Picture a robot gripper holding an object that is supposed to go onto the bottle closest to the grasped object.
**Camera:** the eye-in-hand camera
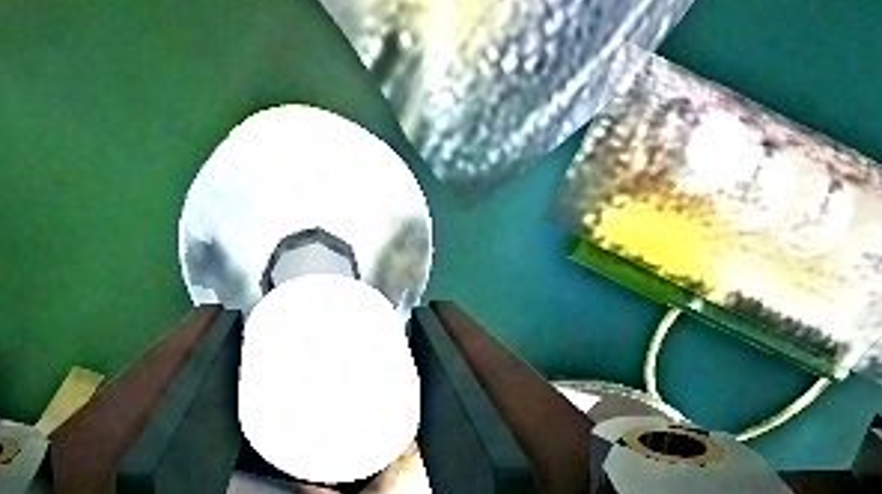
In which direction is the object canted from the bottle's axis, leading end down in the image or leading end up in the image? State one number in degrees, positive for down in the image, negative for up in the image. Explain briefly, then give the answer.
Leading end at (324, 350)
10 mm back along its center line: (324, 381)
If it were straight, that would be at (324, 369)
The difference has a component of 12.8 px down in the image
At about 5.95 px/mm, that's 12.8 / 5.95 = 2.2 mm
Its rear end leans asin(2.2 / 10) = 13° that way, so its leading end points up in the image
=> -13

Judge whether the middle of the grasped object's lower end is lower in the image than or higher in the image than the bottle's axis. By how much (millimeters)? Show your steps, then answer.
Leading end at (324, 350), bottle at (312, 289)
Gap along the axis ≈ 36.3 mm
Pushed straight on, it lands at (322, 301)
Its miss has a component of 11.8 px down in the image
Scale that way ≈ 4.43 px/mm
Offset = 11.8 / 4.43 = 2.7 mm
=> lower, 2.7 mm

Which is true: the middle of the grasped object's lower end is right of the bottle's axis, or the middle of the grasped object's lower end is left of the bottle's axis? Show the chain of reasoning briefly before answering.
Leading end at (324, 350), bottle at (312, 289)
Gap along the axis ≈ 36.3 mm
Pushed straight on, it lands at (322, 301)
Its miss has a component of 10.3 px right
Scale that way ≈ 4.51 px/mm
Offset = 10.3 / 4.51 = 2.3 mm
=> right
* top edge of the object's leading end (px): (323, 274)
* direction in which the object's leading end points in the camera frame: [-0.02, -0.54, 0.84]
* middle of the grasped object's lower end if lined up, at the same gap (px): (310, 335)
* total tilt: 12°
